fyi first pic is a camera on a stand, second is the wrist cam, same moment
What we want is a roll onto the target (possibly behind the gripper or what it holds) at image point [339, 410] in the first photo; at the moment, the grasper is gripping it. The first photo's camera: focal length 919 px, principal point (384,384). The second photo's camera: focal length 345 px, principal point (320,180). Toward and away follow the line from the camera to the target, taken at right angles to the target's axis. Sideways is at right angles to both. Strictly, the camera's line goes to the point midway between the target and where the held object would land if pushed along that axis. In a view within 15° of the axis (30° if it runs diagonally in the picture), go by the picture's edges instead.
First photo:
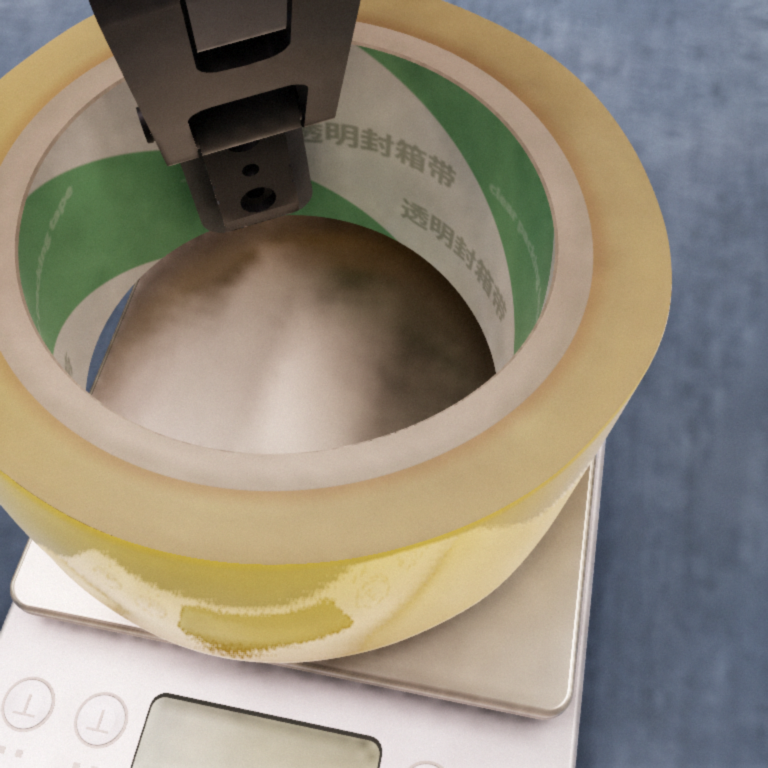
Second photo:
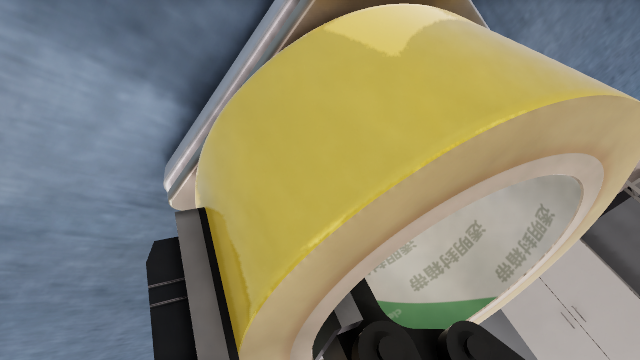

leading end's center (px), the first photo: (300,376)
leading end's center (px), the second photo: (360,172)
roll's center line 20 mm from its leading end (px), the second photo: (392,213)
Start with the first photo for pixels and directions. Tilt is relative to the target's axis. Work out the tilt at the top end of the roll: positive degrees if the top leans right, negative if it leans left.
+5°
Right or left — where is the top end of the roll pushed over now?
It is pushed over to the right.
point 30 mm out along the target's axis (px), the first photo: (328,326)
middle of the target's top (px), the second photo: (366,142)
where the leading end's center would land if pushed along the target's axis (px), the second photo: (350,156)
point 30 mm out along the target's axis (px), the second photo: (411,207)
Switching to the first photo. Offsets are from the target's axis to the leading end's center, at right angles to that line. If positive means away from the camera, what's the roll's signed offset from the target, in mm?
+4 mm
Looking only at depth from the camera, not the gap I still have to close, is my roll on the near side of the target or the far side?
It's on the far side.
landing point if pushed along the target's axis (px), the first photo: (305,398)
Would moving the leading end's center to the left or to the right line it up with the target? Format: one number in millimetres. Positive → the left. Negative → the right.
-6
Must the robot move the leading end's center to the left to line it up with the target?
no
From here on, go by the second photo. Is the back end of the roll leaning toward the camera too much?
Yes
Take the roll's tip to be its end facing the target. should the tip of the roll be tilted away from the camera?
no
